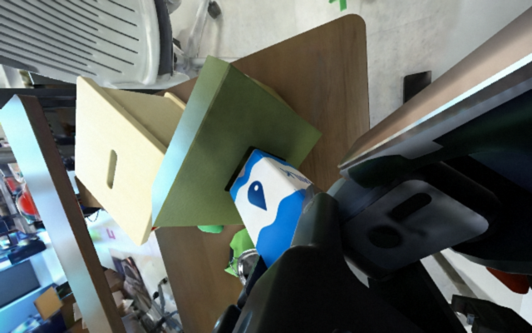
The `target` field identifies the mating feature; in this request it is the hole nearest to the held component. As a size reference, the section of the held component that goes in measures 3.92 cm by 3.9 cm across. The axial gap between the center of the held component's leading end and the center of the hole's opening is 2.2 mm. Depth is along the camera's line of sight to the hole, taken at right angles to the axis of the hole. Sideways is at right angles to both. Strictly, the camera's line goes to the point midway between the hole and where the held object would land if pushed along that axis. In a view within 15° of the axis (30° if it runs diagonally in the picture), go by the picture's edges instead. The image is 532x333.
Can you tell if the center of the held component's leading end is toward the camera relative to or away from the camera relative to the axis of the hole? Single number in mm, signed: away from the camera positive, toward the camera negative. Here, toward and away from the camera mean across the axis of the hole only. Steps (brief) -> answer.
Leading end at x=259, y=176, hole at x=256, y=174
Gap along the axis ≈ 2.2 mm
Pushed straight in, it lands at x=258, y=174
Its miss has a component of 1.3 px away from the camera
Scale that way ≈ 0.85 px/mm
Offset = 1.3 / 0.85 = 1.5 mm
Final answer: 1.5
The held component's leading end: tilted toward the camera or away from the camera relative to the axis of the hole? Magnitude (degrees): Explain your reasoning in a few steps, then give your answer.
Leading end at x=259, y=176
30 mm back along its center line: x=279, y=201
If it were straight, that would be at x=280, y=203
The difference has a component of 2.0 px toward the camera
At about 0.78 px/mm, that's 2.0 / 0.78 = 2.6 mm
Its back end leans asin(2.6 / 30) = 5° that way, so its leading end points away from the camera
Final answer: 5° away
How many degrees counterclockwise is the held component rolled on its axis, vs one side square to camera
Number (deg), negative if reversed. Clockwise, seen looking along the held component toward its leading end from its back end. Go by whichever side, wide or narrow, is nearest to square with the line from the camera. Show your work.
Across its leading end, its midline runs from x=248, y=195 to x=272, y=156
Square to the camera, that would run from x=240, y=191 to x=278, y=161
So it's rolled about 26° counterclockwise
Final answer: 26
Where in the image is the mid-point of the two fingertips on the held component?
x=301, y=227
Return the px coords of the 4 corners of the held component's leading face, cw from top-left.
x=253, y=147, x=288, y=163, x=265, y=198, x=227, y=191
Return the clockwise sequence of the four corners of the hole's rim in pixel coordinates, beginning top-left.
x=250, y=144, x=287, y=159, x=261, y=196, x=222, y=191
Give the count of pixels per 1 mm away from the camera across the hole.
0.9
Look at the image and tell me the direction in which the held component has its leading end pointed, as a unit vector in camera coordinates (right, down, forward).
[-0.46, -0.50, 0.73]
